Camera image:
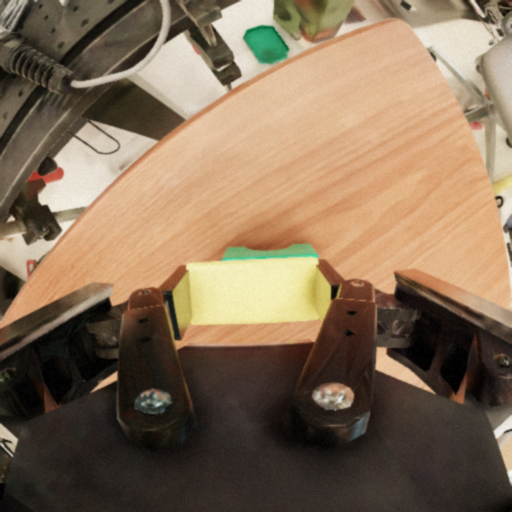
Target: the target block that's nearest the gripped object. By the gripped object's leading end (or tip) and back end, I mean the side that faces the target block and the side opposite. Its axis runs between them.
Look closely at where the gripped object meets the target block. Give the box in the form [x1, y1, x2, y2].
[150, 170, 380, 400]
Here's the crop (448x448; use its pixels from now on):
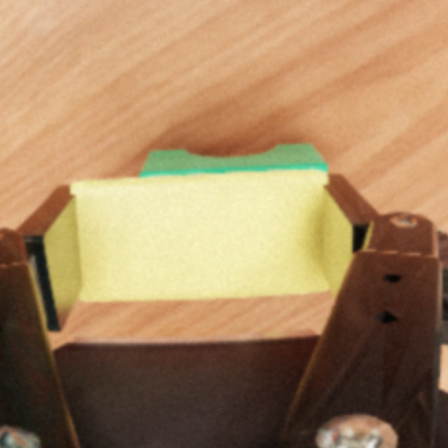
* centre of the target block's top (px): (235, 211)
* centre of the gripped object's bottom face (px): (201, 229)
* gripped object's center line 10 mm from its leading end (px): (200, 236)
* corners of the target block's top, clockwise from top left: (137, 172), (329, 162), (327, 247), (146, 256)
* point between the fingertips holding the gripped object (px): (200, 210)
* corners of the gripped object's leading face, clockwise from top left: (83, 178), (315, 168), (317, 277), (91, 286)
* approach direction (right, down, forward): [0.01, -0.27, 0.96]
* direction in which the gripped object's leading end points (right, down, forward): [0.01, -0.03, 1.00]
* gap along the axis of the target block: 33 mm
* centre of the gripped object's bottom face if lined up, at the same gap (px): (240, 256)
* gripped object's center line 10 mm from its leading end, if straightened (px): (200, 246)
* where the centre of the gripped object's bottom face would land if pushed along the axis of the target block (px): (203, 189)

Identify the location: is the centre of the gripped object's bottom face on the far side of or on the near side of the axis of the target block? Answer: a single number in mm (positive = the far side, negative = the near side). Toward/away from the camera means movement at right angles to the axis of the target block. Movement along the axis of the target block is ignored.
-8

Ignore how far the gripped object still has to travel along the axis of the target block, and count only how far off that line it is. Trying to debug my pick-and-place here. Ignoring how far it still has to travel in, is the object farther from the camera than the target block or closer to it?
Closer

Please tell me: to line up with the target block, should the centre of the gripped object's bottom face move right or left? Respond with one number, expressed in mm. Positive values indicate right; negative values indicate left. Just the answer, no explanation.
10

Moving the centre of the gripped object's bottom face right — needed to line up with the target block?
yes

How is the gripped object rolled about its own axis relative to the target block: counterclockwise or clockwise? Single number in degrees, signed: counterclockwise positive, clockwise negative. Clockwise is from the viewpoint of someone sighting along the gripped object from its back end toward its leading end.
0

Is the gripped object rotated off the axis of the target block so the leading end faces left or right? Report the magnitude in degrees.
left, 1°

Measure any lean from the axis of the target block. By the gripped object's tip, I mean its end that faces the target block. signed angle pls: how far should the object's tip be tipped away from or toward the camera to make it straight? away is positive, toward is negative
-14°

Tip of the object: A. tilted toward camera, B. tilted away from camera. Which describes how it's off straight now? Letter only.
B
